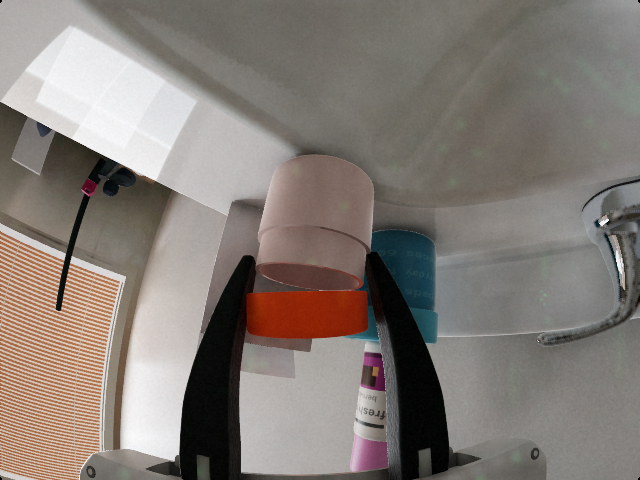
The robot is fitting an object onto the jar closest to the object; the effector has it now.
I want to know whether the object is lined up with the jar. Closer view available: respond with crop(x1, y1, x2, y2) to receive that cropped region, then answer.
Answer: crop(190, 210, 420, 440)
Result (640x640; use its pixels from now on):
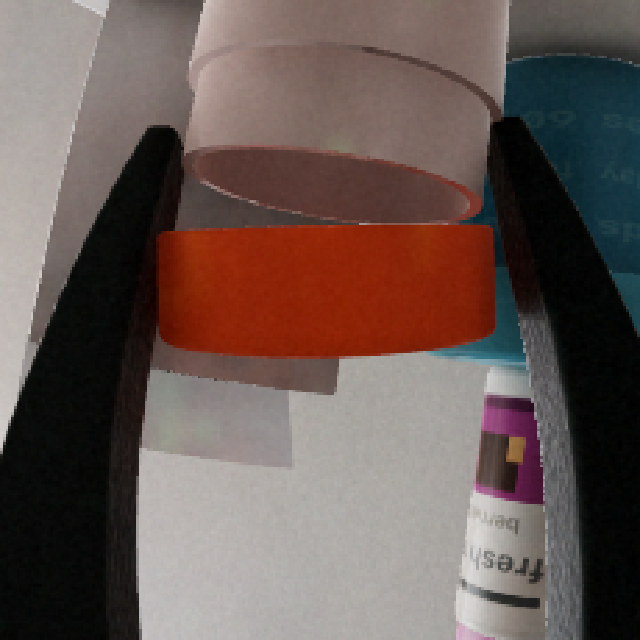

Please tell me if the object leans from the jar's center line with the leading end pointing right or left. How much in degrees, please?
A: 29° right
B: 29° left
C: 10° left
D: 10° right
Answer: C

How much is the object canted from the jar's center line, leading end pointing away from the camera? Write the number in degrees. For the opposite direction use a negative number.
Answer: -7

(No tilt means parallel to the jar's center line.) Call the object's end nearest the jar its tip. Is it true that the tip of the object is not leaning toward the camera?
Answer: No

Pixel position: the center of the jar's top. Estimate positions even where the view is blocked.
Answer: (330, 191)

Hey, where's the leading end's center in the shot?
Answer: (324, 233)

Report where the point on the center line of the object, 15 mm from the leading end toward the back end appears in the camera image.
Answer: (327, 323)

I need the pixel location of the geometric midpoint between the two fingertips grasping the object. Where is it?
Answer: (323, 160)

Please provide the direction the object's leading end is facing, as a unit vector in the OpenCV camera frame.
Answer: [-0.03, -0.97, 0.23]

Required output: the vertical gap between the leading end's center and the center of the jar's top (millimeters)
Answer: 7.0 mm

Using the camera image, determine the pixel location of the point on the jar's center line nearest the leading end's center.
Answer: (324, 232)

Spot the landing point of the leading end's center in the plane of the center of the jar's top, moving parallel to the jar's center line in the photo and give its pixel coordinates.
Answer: (331, 193)
